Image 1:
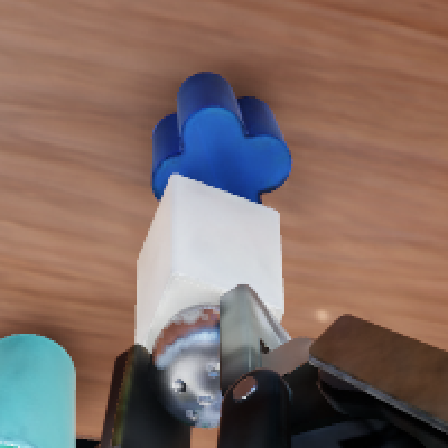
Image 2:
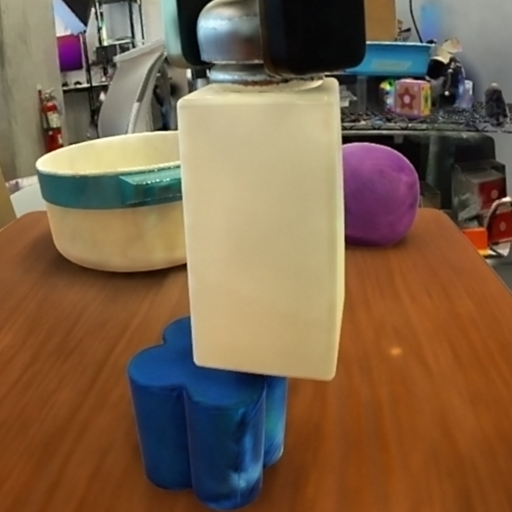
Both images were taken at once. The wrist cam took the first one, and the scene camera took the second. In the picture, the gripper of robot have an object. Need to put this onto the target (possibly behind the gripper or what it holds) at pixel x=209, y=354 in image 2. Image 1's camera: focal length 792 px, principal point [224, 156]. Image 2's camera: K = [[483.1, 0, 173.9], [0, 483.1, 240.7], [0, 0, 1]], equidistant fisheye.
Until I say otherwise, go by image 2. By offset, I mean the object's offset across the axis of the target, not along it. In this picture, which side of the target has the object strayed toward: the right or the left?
It has strayed toward the right.
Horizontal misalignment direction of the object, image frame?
right
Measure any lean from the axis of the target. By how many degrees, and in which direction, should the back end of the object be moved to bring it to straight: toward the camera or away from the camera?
4.1°, away from the camera
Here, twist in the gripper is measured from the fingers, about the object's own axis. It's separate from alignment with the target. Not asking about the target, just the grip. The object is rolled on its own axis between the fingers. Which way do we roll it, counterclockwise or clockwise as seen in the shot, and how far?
Clockwise, 34.3°
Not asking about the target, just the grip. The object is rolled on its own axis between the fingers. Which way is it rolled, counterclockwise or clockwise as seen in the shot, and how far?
Counterclockwise, 34.3°
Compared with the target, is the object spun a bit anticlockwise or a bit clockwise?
anticlockwise
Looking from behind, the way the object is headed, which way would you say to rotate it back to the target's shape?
Clockwise.
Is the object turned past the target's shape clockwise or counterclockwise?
counterclockwise
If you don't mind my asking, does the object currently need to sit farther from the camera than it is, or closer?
farther
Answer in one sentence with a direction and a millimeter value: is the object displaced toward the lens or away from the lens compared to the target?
It is displaced 3 mm toward the lens.
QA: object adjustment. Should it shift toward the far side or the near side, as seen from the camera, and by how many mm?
Far side, 3 mm
